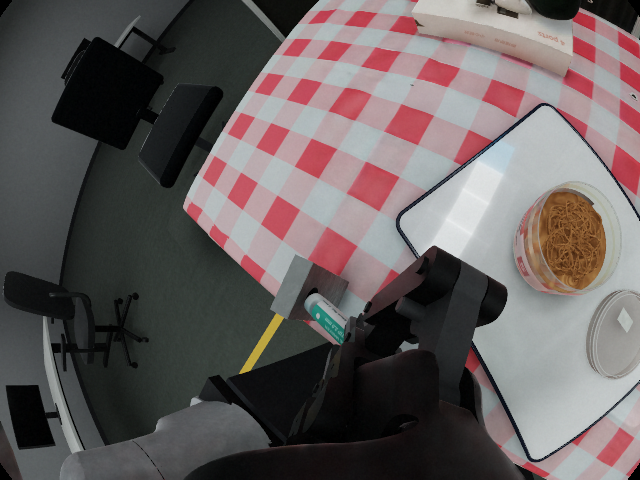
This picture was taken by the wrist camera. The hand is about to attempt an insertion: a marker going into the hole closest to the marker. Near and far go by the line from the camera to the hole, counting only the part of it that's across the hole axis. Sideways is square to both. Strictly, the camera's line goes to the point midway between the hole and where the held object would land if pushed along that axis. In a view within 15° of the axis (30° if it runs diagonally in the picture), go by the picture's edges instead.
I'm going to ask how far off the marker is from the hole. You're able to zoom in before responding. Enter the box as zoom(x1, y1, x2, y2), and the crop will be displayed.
zoom(260, 250, 370, 360)
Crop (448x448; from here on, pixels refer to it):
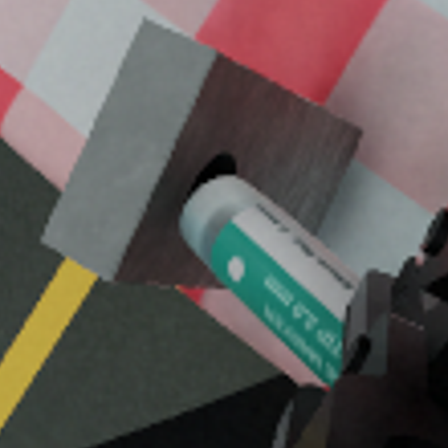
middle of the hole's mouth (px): [210, 193]
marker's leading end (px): [213, 209]
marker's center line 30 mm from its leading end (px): [312, 301]
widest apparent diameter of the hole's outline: 89 px
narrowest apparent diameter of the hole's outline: 38 px
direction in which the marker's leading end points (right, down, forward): [-0.56, -0.35, 0.75]
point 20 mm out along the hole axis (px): [298, 238]
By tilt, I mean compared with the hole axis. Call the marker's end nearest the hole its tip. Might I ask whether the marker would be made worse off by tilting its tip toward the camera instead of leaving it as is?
No
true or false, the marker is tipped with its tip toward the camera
false
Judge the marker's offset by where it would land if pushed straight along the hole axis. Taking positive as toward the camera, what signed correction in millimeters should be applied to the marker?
-8 mm
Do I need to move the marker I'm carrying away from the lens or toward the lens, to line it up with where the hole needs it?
I need to move it away from the lens.
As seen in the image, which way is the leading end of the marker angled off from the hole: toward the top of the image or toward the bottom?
top
